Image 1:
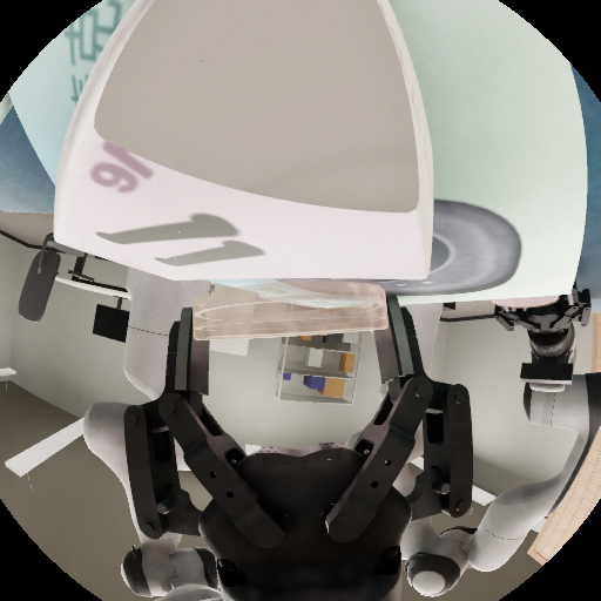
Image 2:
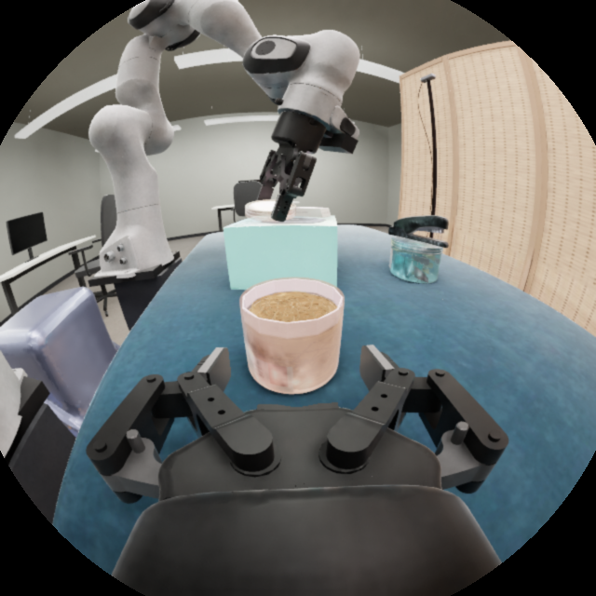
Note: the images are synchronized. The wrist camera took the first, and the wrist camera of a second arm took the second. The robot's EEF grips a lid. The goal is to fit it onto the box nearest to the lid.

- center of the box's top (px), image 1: [294, 259]
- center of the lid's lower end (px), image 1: [289, 302]
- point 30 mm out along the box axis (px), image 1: [280, 349]
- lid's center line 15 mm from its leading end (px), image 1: [291, 336]
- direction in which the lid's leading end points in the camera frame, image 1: [-0.06, -0.99, 0.14]
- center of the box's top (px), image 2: [287, 218]
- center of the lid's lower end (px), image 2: [270, 213]
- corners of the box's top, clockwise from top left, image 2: [222, 227], [255, 215], [334, 215], [337, 225]
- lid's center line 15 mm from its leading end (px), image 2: [270, 204]
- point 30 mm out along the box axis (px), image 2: [287, 201]
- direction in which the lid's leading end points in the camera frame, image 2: [-0.06, 0.80, 0.59]
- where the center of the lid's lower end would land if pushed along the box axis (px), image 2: [270, 219]
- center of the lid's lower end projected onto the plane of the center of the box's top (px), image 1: [292, 279]

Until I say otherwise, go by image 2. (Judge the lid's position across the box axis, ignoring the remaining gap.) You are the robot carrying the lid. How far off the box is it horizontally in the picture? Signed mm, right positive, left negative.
-28 mm

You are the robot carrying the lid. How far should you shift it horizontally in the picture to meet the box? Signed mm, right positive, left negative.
+28 mm

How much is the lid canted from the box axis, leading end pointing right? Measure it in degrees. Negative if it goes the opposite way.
-3

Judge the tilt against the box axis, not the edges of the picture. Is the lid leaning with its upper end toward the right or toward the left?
Its upper end is leaning toward the right.

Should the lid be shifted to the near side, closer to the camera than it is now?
No

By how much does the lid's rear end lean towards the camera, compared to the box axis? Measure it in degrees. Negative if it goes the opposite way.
11

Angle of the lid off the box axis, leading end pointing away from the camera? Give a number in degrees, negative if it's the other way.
11

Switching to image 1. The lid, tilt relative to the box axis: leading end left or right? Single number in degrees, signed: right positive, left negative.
-12

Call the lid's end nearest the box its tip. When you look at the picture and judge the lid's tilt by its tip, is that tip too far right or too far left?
The tip is too far left.
